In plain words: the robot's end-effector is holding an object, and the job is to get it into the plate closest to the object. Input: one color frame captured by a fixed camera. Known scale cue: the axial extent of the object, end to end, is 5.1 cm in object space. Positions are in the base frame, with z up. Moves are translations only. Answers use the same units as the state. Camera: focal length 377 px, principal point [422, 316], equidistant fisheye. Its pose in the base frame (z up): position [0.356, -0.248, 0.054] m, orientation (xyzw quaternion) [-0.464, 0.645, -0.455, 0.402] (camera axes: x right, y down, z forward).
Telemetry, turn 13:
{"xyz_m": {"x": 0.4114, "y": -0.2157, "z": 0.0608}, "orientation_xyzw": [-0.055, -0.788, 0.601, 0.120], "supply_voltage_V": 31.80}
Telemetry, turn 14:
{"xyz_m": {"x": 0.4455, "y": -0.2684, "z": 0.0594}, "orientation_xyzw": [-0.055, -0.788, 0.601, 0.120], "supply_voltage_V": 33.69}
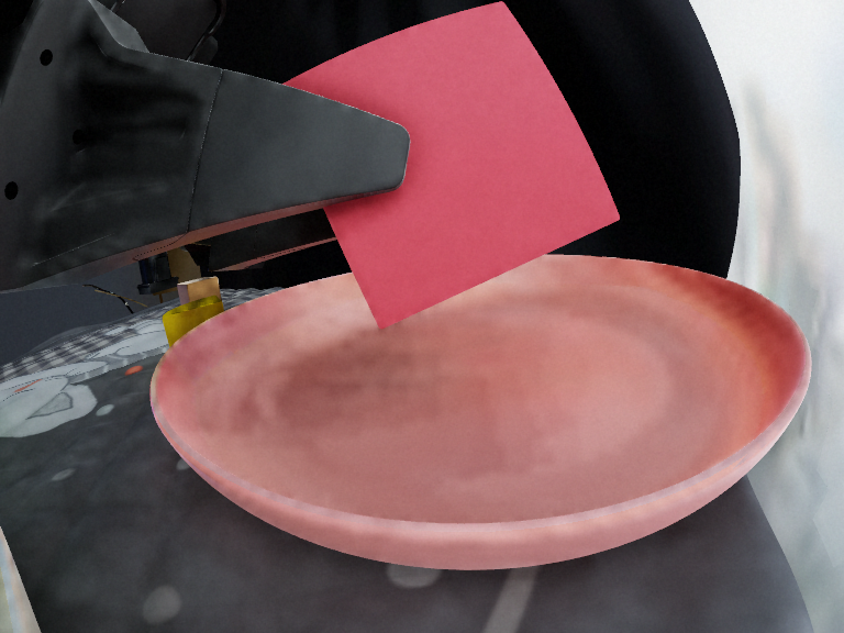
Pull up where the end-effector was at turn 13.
{"x": 0.4114, "y": -0.2157, "z": 0.0608}

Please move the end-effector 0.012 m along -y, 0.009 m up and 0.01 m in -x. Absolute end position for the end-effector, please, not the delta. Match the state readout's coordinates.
{"x": 0.4355, "y": -0.2804, "z": 0.0684}
